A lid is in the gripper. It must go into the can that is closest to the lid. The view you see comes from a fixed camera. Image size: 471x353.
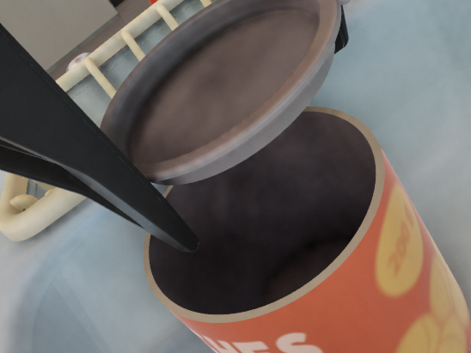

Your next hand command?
Tilt the lid's top 3° away from the camera, pivoting on its bottom. Move the lid 10 mm left and 15 mm towards the camera. Then guide it straight in.
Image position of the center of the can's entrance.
(249, 199)
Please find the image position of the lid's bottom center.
(221, 91)
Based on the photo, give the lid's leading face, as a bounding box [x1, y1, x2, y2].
[130, 11, 335, 186]
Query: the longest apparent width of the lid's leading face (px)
242
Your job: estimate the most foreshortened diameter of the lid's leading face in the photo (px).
117
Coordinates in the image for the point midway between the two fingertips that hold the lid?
(273, 138)
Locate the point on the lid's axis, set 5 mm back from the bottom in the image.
(210, 77)
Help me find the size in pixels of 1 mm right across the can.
4.2
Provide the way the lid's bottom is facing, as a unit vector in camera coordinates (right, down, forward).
[0.61, 0.67, 0.44]
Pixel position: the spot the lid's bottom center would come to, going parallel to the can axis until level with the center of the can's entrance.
(261, 146)
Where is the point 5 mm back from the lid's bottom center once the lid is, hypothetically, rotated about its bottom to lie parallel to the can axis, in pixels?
(210, 76)
